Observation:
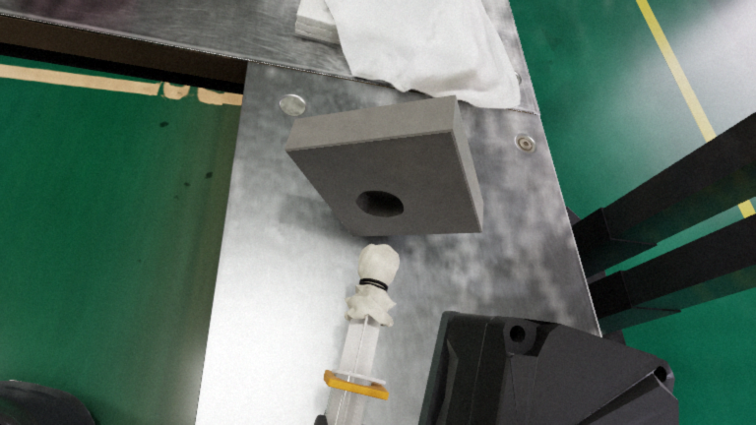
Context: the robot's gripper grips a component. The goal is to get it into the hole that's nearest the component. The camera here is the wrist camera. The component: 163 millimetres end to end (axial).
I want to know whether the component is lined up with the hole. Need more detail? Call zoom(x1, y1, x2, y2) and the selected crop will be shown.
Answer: zoom(270, 140, 530, 400)
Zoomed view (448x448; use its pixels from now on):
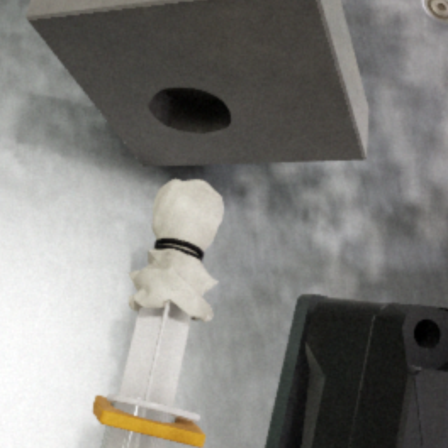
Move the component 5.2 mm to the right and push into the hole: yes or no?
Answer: No. That move goes the wrong way. Swing the component's back end 2 degrees to the right and 7 degrees nearer to the camera, pivoting on its leading end. Move the component 5.2 mm to the left. Then slide it straight in.
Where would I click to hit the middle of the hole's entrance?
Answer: [190, 111]
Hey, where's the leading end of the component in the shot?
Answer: [195, 184]
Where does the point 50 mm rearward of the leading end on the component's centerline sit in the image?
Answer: [154, 366]
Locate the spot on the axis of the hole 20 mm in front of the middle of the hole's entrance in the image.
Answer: [179, 170]
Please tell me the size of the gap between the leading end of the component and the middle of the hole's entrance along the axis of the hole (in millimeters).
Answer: 23.4 mm
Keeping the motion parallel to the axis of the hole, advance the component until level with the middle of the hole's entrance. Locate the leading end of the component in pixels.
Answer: [207, 114]
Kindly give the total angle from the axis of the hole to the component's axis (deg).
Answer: 7 degrees
